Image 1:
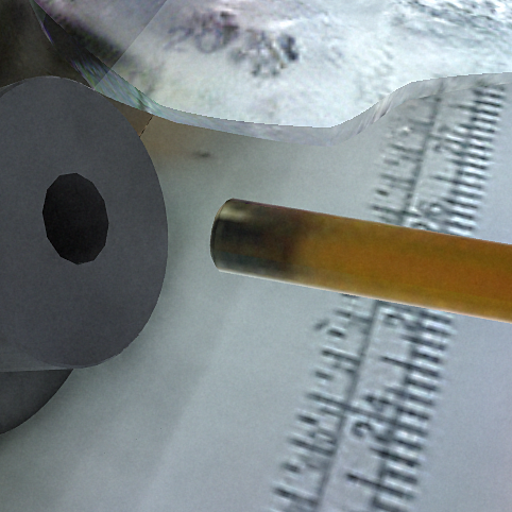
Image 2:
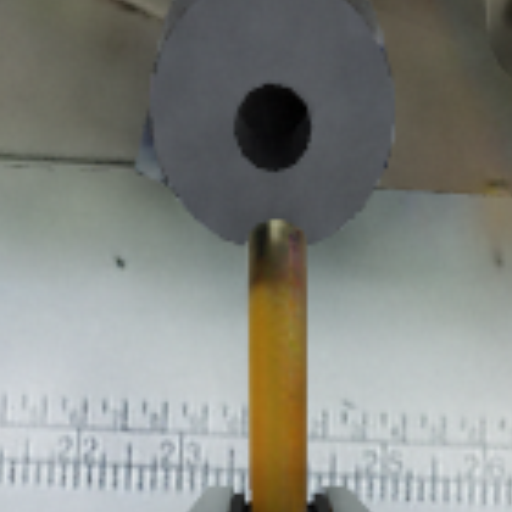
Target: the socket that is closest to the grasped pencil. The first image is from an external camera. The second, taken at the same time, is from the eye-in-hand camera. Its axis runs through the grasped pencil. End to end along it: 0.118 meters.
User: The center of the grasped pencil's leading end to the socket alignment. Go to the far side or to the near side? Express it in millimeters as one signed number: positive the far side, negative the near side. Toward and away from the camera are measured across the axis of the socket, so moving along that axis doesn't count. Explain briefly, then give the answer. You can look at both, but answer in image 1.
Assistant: Image 1: leading end at (219, 233), socket at (76, 218)
Image 2: leading end at (276, 236), socket at (273, 129)
Let g be the gap along the axis, d the offset away from image 1's camera, and s the offset downward in image 1
s ≈ 6.5 mm
In image 1 it looks 21.4 mm out along the axis: 0.72 g + 0.7 d - 0.02 s = 21.4
In image 2 it looks 0.3 mm across the axis (right is positive): 0.74 d - 0.68 s = 0.3
Solving: g = 23.7 mm, d = 6.4 mm
Final answer: -6.4
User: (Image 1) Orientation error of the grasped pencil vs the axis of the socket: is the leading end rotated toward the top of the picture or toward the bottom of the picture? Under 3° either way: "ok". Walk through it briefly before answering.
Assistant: Leading end at (219, 233)
30 mm back along its center line: (415, 267)
If it were straight, that would be at (397, 204)
The difference has a component of 68.4 px toward the bottom of the picture
At about 7.16 px/mm, that's 68.4 / 7.16 = 9.6 mm
Its back end leans asin(9.6 / 30) = 19° that way, so its leading end points toward the top of the picture
Final answer: up
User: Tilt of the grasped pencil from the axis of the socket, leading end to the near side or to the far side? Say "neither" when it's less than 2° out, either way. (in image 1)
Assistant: near side
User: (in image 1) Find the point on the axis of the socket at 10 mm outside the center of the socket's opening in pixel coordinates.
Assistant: (120, 209)
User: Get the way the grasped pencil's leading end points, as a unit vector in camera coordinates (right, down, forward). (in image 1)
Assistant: [-0.92, -0.14, 0.36]
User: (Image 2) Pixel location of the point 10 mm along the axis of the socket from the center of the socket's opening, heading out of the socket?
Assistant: (273, 152)
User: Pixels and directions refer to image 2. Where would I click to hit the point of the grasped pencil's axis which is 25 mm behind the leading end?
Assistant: (277, 355)
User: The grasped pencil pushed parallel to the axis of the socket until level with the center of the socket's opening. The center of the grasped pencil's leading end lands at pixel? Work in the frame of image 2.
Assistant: (275, 178)
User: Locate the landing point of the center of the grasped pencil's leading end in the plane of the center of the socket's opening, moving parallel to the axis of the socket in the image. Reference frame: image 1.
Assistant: (108, 250)
